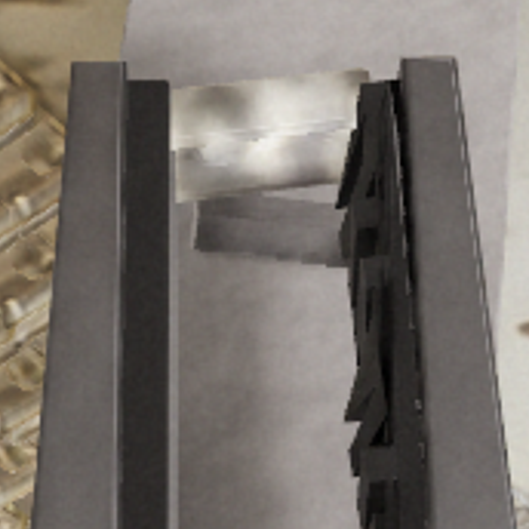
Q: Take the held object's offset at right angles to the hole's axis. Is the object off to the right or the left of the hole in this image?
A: The left
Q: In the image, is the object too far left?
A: Yes
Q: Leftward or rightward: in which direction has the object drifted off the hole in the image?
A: Leftward
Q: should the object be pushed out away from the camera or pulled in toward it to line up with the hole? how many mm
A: pushed out away from the camera, 6 mm
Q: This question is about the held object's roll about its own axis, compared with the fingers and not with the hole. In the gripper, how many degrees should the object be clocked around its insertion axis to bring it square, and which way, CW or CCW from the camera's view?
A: 6° CW
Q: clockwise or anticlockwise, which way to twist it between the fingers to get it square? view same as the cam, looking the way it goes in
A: clockwise
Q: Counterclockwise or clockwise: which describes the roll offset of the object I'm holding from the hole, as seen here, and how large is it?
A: Counterclockwise, 14°.
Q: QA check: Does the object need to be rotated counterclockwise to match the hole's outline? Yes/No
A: No
